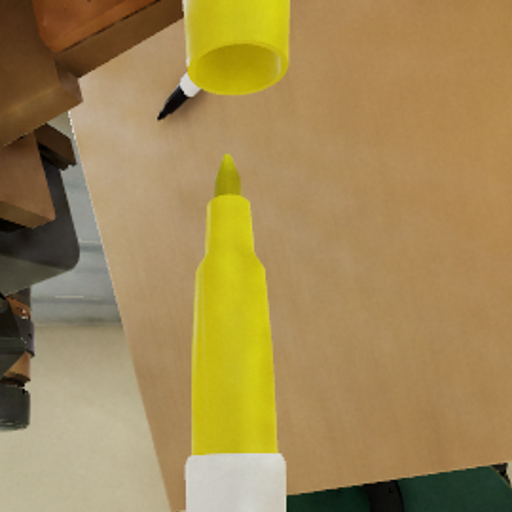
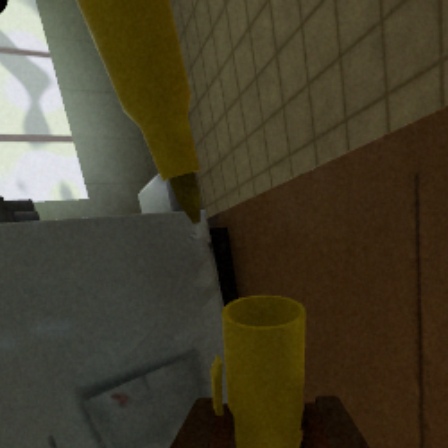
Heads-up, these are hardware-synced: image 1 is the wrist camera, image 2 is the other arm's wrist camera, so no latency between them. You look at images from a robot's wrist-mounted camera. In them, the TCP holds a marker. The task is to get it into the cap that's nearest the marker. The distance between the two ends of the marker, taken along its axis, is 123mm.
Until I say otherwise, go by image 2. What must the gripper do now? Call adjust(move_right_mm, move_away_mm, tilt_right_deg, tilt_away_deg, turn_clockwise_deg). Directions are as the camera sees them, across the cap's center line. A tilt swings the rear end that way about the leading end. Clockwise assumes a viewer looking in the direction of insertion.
adjust(9.0, -1.6, 13, -5, 0)
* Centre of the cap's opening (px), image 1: (237, 70)
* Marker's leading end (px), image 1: (227, 156)
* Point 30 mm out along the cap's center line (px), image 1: (244, 311)
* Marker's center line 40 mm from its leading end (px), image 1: (235, 489)
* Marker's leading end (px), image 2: (196, 222)
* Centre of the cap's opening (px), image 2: (263, 310)
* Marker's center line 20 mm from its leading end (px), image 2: (137, 39)
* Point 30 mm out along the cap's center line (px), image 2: (259, 63)
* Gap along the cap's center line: 13.0 mm
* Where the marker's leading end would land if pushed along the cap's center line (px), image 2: (206, 309)
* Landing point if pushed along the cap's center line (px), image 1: (223, 27)
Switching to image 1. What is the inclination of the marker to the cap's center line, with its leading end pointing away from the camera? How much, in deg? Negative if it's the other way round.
+14
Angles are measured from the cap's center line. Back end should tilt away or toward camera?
away
